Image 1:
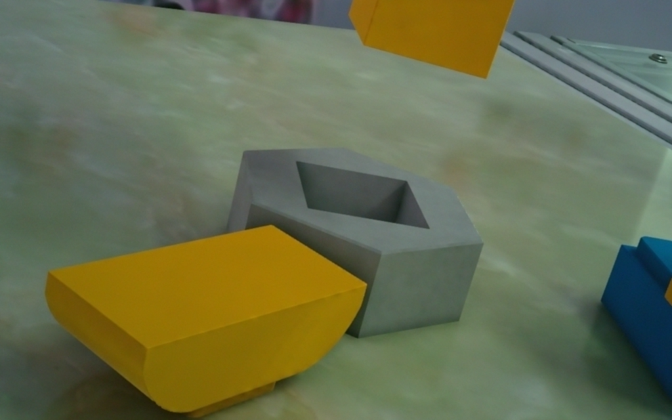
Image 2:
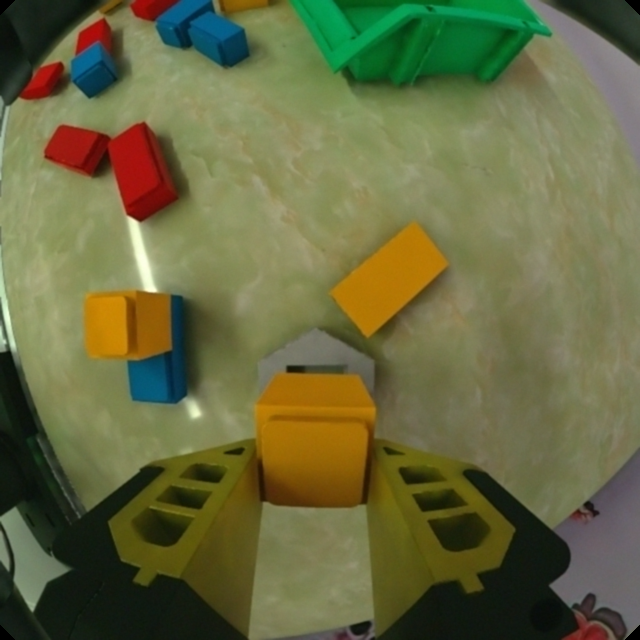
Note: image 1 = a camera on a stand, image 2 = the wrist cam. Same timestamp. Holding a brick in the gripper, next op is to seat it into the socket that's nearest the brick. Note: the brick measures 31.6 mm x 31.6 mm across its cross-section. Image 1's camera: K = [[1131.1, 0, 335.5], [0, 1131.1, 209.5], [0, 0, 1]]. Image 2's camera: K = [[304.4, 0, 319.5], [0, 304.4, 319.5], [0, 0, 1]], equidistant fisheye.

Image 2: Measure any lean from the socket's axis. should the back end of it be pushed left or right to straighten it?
right

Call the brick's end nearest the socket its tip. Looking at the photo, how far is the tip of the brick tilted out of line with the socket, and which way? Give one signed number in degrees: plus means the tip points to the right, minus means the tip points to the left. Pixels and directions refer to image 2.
3.5°

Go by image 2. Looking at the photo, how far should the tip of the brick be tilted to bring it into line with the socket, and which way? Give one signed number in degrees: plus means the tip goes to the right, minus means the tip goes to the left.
-3.5°

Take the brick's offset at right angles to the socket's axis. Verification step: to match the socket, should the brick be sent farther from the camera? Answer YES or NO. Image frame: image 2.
YES

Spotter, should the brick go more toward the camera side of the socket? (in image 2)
No

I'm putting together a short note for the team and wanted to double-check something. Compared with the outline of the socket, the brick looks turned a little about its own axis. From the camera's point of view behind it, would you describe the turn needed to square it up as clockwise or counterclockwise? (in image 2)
Counterclockwise

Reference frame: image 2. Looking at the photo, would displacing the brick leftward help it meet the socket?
No
